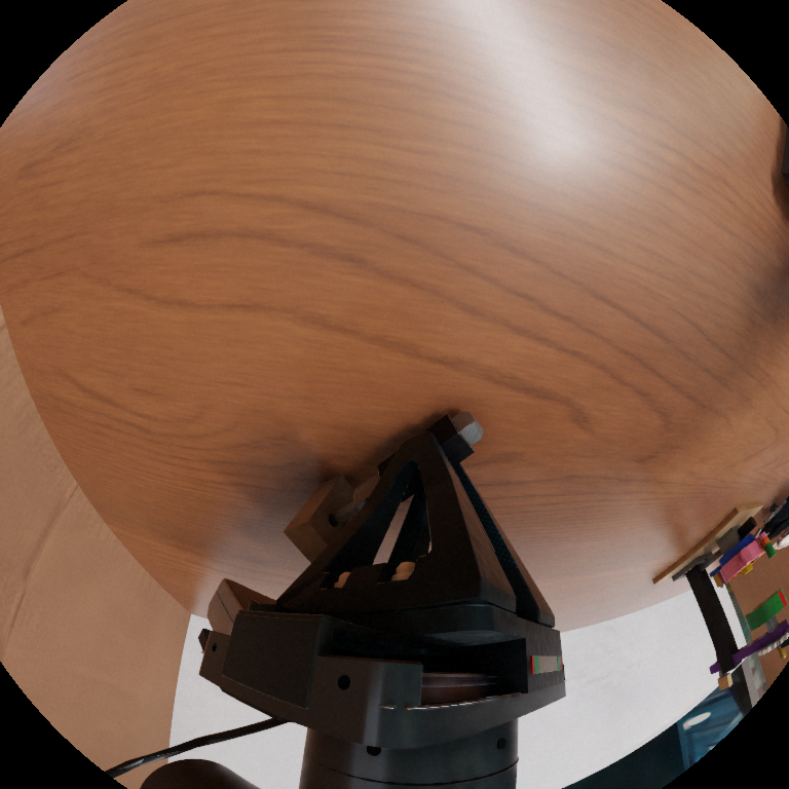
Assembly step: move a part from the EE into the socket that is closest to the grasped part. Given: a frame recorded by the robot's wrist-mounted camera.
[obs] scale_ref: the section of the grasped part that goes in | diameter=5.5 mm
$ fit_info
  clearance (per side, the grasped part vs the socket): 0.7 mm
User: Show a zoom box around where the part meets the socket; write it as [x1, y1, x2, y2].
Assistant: [290, 460, 400, 570]
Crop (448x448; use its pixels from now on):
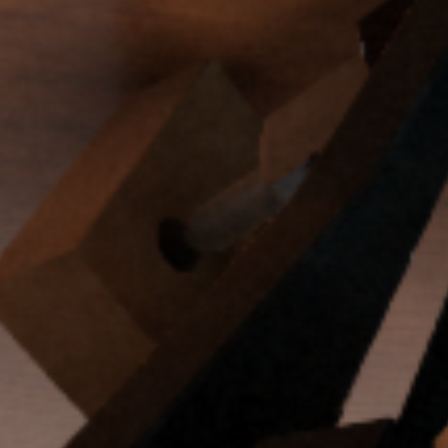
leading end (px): (190, 241)
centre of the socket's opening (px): (178, 244)
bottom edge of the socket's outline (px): (190, 271)
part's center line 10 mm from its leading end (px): (254, 200)
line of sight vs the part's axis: 58.7°
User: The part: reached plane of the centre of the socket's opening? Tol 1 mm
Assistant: yes
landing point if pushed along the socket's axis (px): (187, 243)
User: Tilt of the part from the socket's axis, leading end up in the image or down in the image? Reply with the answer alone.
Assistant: down
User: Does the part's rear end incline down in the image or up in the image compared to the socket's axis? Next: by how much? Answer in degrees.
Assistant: 9.2° up
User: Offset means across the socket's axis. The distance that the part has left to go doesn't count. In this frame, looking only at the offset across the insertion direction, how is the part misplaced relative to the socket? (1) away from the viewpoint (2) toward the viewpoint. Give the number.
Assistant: 1
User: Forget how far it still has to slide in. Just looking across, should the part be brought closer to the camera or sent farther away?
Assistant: closer
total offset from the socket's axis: 1.6 mm
